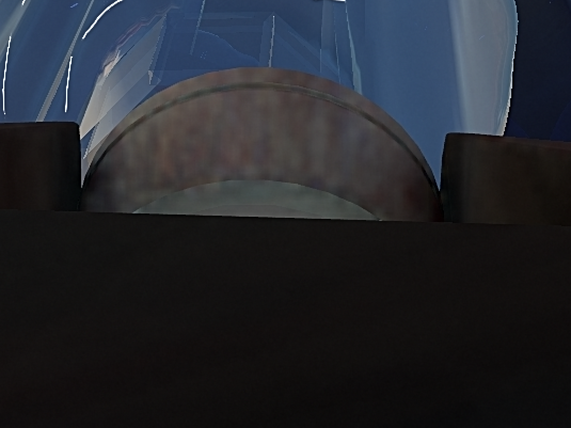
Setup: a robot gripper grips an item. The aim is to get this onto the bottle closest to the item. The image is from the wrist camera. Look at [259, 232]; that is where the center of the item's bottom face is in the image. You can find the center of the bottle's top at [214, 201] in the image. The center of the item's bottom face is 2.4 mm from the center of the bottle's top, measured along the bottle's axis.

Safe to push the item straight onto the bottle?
No. Swing the item's back end 3° towards the camera, pivoting on its leading end. Shift the item 4 mm left and 1 mm towards the camera. Then push it straight on.

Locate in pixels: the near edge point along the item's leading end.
[282, 65]

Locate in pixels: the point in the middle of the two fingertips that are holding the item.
[259, 200]

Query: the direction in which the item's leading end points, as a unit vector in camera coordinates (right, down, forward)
[0.05, -0.39, 0.92]

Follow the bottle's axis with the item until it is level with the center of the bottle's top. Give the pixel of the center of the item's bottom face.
[260, 220]

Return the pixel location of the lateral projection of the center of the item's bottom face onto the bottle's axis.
[212, 213]
